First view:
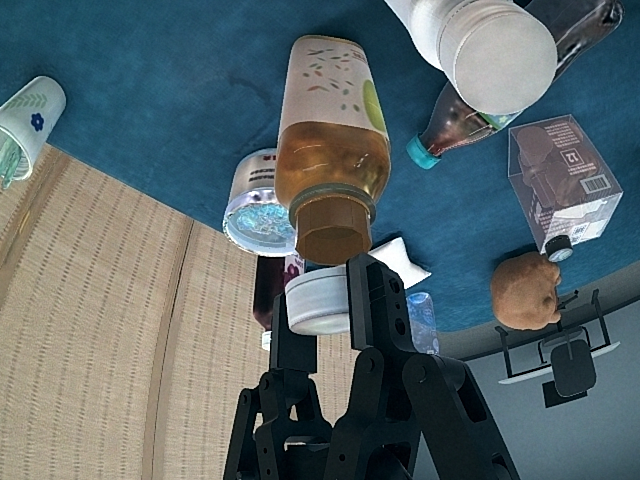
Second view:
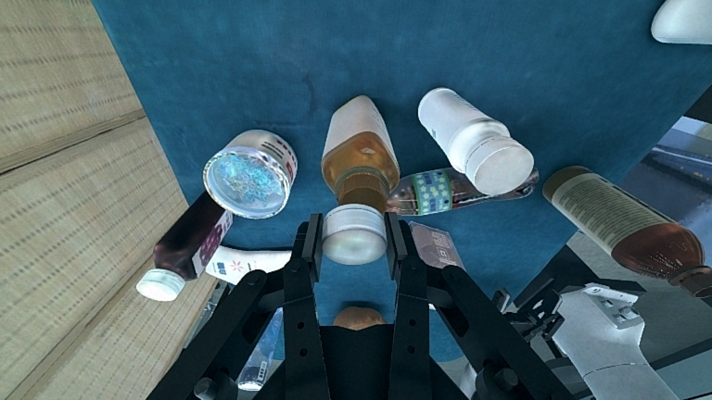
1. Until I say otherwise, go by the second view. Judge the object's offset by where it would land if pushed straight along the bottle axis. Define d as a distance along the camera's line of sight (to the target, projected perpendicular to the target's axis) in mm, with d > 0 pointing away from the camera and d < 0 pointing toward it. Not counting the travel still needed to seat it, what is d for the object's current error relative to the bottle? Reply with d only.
3.7
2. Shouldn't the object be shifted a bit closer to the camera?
Yes
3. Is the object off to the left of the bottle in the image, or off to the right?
It's off to the left.
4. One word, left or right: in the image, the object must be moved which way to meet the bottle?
right
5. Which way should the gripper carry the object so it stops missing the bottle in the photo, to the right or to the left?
It should carry it to the right.
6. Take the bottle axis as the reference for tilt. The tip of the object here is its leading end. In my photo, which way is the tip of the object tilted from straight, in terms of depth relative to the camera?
Toward the camera
